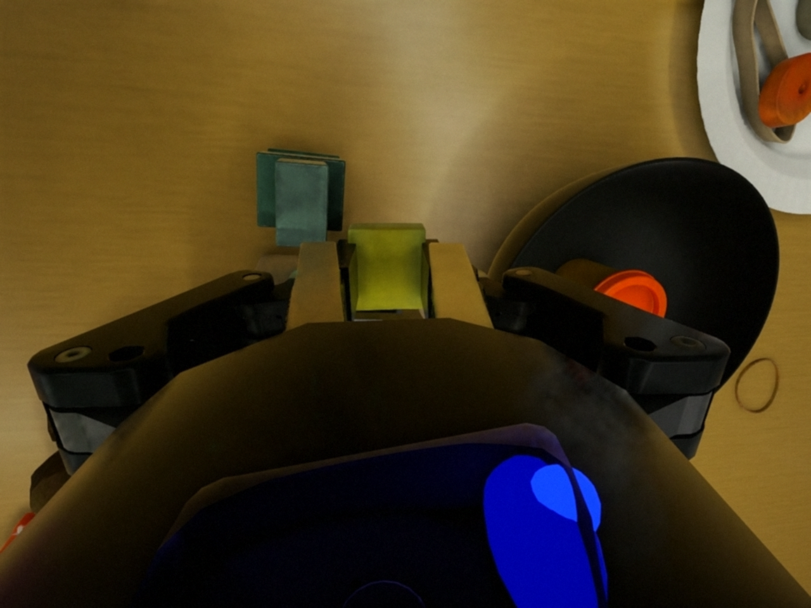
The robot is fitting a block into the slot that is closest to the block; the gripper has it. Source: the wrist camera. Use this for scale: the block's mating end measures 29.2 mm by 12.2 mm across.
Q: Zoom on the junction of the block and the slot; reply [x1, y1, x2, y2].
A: [310, 170, 510, 370]
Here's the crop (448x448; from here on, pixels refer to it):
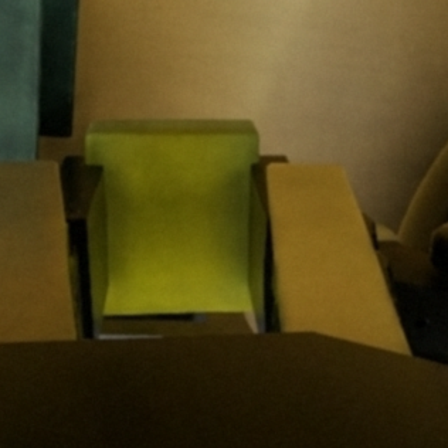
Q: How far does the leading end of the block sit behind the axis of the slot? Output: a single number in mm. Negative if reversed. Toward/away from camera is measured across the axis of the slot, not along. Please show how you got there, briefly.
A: Leading end at (174, 304), slot at (119, 304)
Gap along the axis ≈ 4.7 mm
Pushed straight in, it lands at (171, 328)
Its miss has a component of 20.2 px toward the viewer
Scale that way ≈ 1.99 px/mm
Offset = 20.2 / 1.99 = 10.2 mm
Answer: -10.2
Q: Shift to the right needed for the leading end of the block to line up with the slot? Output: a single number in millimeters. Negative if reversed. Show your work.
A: Leading end at (174, 304), slot at (119, 304)
Gap along the axis ≈ 4.7 mm
Pushed straight in, it lands at (171, 328)
Its miss has a component of 54.4 px to the right
Scale that way ≈ 5.32 px/mm
Offset = 54.4 / 5.32 = 10.2 mm
Answer: -10.2
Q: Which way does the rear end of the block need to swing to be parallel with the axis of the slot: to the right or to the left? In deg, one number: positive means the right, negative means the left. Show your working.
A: Leading end at (174, 304)
30 mm back along its center line: (171, 141)
If it were straight, that would be at (188, 141)
The difference has a component of 16.6 px to the left
At about 5.85 px/mm, that's 16.6 / 5.85 = 2.8 mm
Its rear end leans asin(2.8 / 30) = 5° that way, so its leading end points to the right
Answer: 5
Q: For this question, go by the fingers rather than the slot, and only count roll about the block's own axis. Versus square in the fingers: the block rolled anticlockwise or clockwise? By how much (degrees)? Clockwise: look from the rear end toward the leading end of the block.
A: 0°
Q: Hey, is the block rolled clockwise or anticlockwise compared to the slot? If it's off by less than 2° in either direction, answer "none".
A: clockwise
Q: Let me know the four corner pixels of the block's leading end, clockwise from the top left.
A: (98, 293), (249, 291), (254, 315), (93, 317)
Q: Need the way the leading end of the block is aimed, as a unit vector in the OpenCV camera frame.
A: [0.00, 0.93, 0.36]
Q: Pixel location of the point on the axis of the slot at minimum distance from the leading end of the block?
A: (120, 281)
